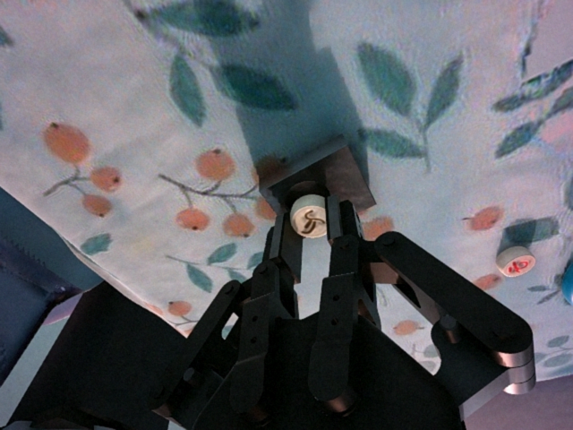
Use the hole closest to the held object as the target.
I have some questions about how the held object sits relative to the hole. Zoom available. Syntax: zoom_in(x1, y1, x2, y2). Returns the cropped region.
zoom_in(270, 150, 370, 250)
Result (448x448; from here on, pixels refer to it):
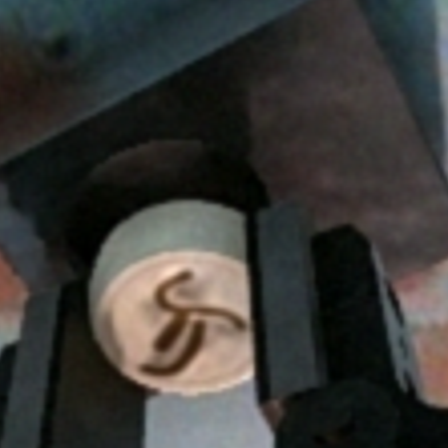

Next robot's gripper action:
Swing the held object's tail end 8° right, pivoting on its leading end. Shift the held object 1.3 mm left and 4.9 mm to the near side. Then slide it straight in.
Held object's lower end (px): [188, 275]
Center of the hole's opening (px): [168, 230]
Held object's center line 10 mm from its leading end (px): [188, 323]
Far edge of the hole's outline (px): [186, 310]
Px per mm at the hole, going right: 7.7
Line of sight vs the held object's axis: 37°
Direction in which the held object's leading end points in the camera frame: [0.07, -0.61, 0.79]
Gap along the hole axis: 4.0 mm
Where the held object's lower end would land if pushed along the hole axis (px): [184, 257]
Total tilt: 8°
